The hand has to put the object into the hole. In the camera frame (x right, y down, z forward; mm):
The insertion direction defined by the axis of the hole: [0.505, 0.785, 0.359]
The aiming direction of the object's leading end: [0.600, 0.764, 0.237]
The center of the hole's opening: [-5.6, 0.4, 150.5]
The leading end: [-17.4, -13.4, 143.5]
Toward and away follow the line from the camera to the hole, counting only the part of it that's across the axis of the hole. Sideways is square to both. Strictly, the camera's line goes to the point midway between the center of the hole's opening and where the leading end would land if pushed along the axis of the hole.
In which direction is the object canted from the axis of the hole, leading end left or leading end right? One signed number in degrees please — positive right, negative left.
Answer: 5
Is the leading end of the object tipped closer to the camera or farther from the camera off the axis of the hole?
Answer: Closer
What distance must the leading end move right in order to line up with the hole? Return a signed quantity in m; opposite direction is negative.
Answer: 0.002
